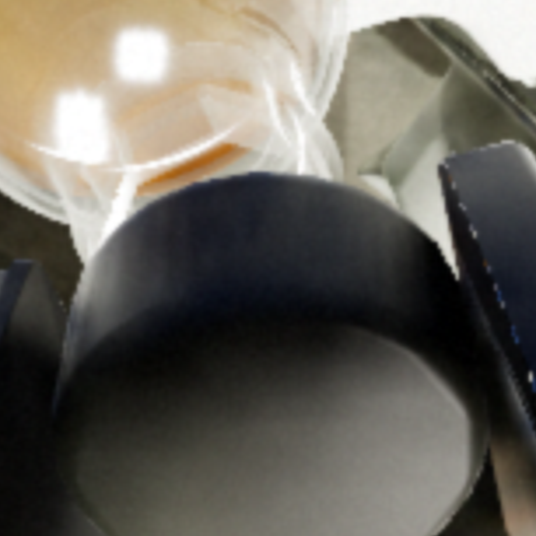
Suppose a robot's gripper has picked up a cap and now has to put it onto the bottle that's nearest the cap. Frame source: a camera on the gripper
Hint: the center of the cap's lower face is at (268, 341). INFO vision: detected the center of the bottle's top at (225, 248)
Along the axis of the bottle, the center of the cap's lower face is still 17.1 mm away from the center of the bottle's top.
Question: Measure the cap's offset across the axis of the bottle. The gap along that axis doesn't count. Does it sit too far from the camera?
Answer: No.

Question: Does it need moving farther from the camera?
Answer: Yes.

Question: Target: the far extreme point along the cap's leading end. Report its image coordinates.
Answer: (320, 468)

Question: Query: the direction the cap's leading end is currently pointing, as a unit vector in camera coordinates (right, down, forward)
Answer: [-0.04, -0.58, 0.81]

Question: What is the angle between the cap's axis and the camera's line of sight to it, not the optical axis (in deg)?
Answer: 40.5 degrees

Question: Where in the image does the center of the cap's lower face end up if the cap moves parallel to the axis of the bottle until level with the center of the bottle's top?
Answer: (217, 223)

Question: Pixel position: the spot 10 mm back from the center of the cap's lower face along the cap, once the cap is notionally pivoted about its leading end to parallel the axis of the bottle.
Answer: (308, 432)
